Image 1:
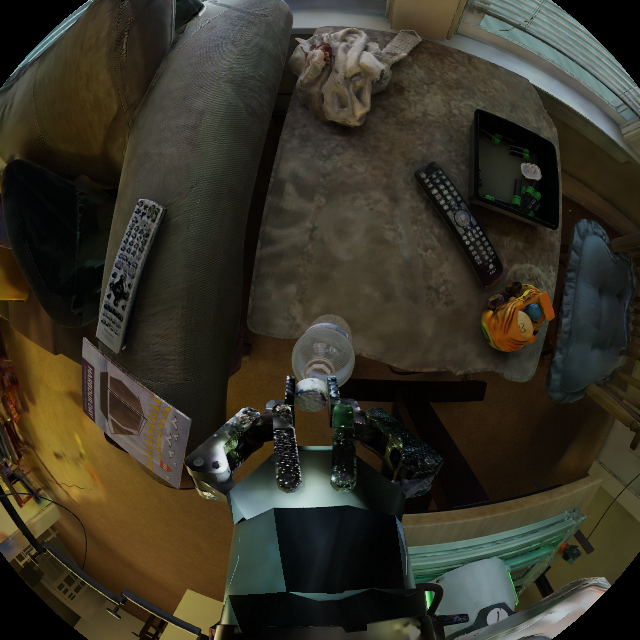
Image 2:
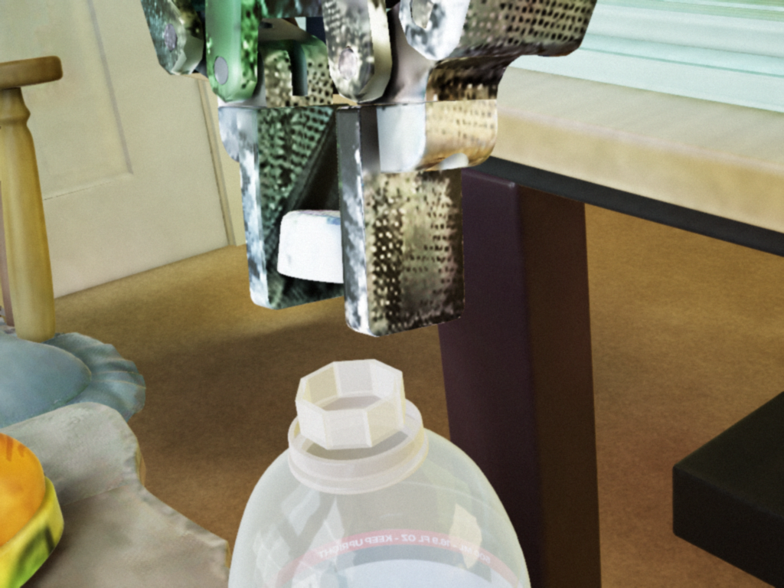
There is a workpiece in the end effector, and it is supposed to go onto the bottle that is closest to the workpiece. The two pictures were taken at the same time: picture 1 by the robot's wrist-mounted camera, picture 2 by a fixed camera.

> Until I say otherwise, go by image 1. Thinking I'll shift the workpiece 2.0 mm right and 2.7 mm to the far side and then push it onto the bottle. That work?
Not yet. That move goes the wrong way. Swing the workpiece's back end 12 degrees left and 17 degrees to the near side, pivoting on its leading end. Move the workpiece 2.0 mm right and 2.7 mm to the near side. Then guide it straight on.
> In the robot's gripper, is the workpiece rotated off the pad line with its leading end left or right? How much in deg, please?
0 degrees
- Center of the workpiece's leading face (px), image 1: (311, 391)
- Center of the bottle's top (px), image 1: (318, 378)
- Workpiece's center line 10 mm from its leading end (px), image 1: (311, 400)
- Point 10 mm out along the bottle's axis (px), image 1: (316, 382)
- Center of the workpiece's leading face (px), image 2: (350, 275)
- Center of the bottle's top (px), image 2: (349, 385)
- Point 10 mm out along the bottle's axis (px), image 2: (342, 340)
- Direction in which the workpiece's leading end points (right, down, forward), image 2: [-0.07, 0.99, 0.13]
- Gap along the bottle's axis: 23.5 mm
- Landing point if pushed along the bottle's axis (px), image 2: (366, 386)
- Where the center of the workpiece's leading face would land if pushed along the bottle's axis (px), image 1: (314, 380)
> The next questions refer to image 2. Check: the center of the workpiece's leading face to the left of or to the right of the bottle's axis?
Right
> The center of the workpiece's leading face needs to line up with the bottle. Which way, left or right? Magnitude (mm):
Left, 3.2 mm
